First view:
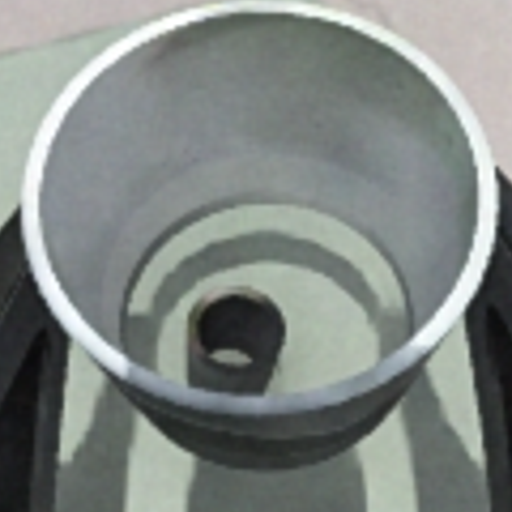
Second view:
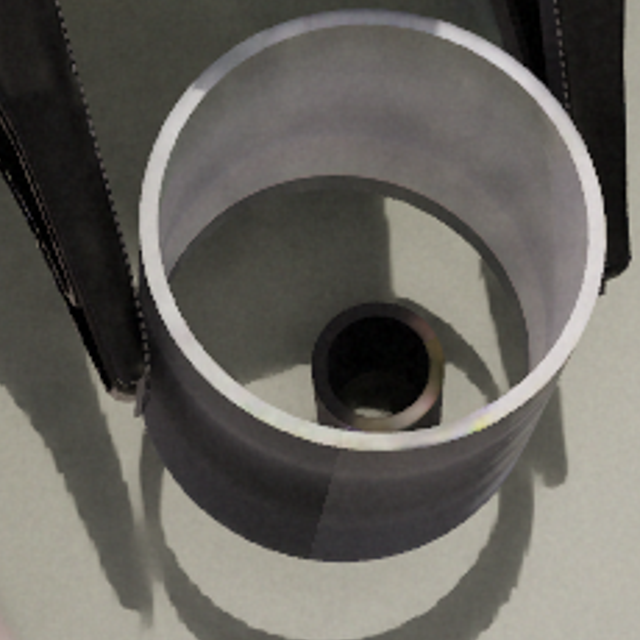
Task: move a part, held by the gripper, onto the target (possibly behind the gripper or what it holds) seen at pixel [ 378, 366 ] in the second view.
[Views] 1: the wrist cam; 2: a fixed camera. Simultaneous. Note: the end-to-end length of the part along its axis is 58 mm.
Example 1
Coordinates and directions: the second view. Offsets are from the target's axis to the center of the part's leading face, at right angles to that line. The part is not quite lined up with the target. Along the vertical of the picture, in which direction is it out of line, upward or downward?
Downward

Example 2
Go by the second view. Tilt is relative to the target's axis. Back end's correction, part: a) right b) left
b

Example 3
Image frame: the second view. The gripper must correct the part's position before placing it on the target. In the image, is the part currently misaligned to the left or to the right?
To the left

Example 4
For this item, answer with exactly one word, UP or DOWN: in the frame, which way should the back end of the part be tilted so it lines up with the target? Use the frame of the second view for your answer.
DOWN

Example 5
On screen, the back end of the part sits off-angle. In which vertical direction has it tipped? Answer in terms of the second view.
Up
